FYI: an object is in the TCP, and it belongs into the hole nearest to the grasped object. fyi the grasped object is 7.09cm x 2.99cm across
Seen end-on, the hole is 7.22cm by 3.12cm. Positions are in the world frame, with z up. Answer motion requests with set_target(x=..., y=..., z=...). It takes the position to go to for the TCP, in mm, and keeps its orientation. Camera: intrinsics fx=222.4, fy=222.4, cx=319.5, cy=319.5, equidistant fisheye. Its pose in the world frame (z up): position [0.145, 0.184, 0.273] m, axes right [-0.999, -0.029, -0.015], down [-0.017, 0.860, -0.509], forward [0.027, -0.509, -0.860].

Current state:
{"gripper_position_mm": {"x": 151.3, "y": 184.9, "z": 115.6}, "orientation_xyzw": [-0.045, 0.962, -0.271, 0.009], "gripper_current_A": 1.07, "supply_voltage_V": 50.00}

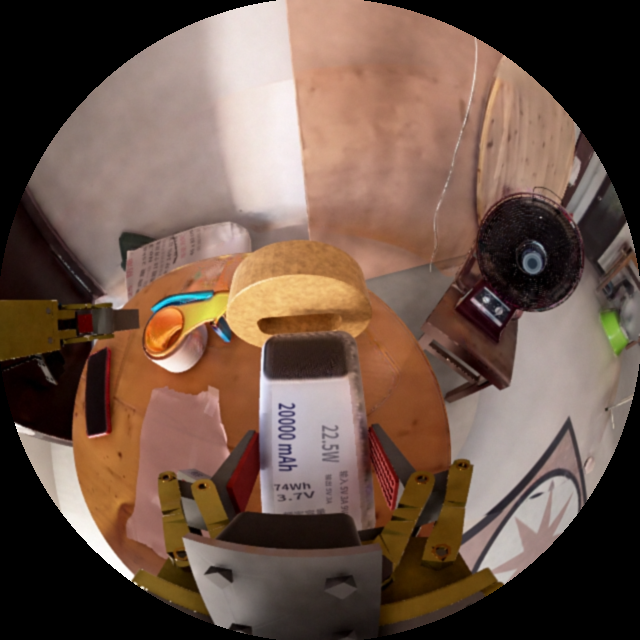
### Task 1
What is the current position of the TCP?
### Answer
{"x": 151.3, "y": 184.9, "z": 115.6}
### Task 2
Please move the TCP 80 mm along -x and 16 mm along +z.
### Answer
set_target(x=71.3, y=184.9, z=131.6)
